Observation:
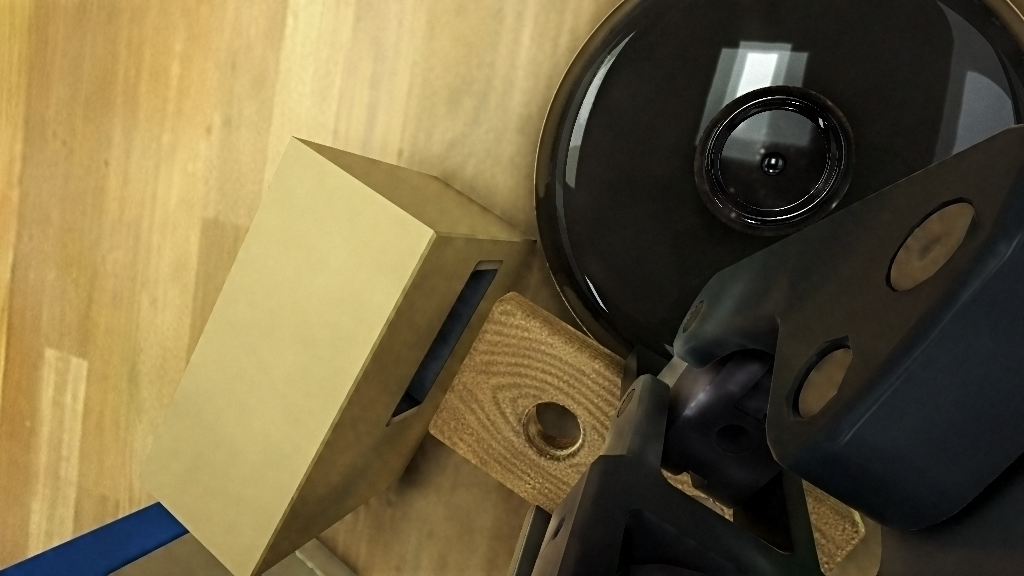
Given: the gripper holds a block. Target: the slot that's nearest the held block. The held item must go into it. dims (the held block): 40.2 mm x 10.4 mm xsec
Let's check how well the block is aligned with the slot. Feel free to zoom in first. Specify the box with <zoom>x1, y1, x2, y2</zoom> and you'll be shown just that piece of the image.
<zoom>290, 80, 720, 510</zoom>
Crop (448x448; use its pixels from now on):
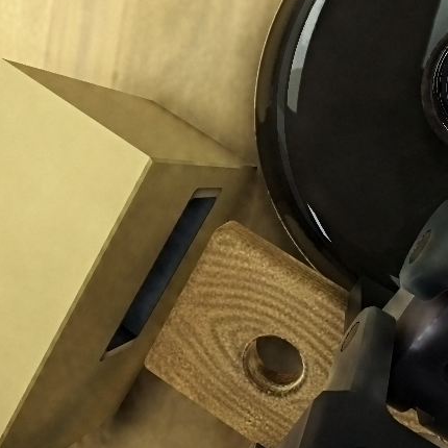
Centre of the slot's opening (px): (161, 273)
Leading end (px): (185, 292)
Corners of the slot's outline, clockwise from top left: (192, 198), (217, 196), (136, 337), (104, 353)
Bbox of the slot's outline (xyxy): [104, 196, 217, 353]
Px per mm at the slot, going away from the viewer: 1.2
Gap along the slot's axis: 10.8 mm
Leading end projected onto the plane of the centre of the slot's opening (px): (149, 266)
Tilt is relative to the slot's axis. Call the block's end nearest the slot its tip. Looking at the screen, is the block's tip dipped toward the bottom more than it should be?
Yes
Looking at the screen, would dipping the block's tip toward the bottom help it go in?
No
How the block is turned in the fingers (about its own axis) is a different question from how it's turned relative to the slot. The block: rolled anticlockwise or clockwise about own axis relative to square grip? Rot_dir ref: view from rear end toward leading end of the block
Anticlockwise
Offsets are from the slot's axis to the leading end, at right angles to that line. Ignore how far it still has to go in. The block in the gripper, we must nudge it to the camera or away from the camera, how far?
Away from the camera, 11.2 mm.
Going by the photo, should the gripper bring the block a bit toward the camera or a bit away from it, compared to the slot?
A bit away from the camera, 11.2 mm.
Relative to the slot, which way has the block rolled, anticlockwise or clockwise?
Anticlockwise
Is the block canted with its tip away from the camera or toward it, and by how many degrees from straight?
Tip toward the camera, 5°
